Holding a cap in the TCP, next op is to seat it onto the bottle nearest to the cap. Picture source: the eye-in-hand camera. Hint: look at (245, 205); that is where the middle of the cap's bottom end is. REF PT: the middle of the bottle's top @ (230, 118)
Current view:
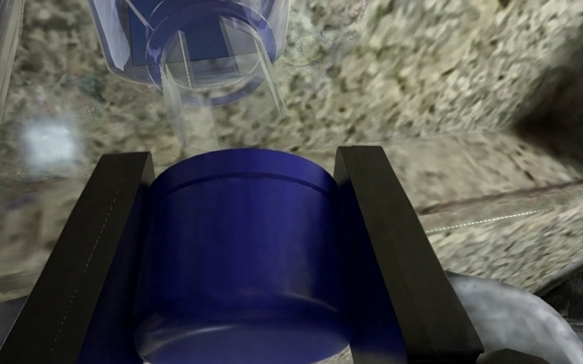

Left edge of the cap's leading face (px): (150, 214)
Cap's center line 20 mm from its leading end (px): (245, 334)
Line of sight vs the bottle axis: 46°
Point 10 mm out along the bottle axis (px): (240, 153)
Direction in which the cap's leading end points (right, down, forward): [-0.07, -0.76, 0.65]
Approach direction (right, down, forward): [-0.28, -0.70, 0.66]
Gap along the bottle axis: 0.0260 m
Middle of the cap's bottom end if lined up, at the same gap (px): (259, 220)
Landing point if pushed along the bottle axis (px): (217, 100)

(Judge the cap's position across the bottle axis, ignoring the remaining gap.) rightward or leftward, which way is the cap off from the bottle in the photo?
leftward

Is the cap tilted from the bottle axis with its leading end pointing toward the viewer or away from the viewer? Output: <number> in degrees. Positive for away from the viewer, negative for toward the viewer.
-2

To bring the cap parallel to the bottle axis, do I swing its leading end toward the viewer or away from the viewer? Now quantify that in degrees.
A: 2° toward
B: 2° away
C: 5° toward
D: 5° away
B

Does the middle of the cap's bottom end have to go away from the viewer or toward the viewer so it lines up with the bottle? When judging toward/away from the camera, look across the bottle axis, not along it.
Away

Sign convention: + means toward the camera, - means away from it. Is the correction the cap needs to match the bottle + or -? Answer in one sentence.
The correction is -.

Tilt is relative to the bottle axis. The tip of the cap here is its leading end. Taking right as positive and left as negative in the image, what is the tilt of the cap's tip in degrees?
13°

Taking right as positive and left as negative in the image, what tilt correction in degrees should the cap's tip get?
-13°
